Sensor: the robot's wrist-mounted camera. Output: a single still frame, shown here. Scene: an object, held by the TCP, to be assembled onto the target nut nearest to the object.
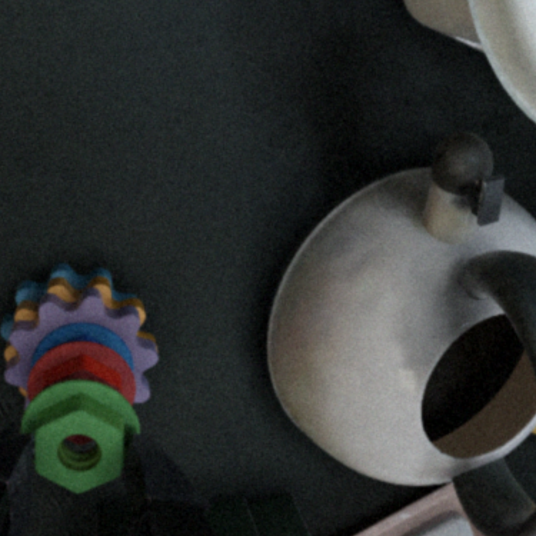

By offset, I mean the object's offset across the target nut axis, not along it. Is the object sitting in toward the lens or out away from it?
out
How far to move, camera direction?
1.8 mm toward the camera.
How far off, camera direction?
1.8 mm too far from the camera.
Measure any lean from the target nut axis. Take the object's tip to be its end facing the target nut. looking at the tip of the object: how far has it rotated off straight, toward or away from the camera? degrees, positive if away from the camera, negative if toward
+2°
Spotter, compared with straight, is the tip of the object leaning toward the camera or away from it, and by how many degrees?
Away from the camera, 2°
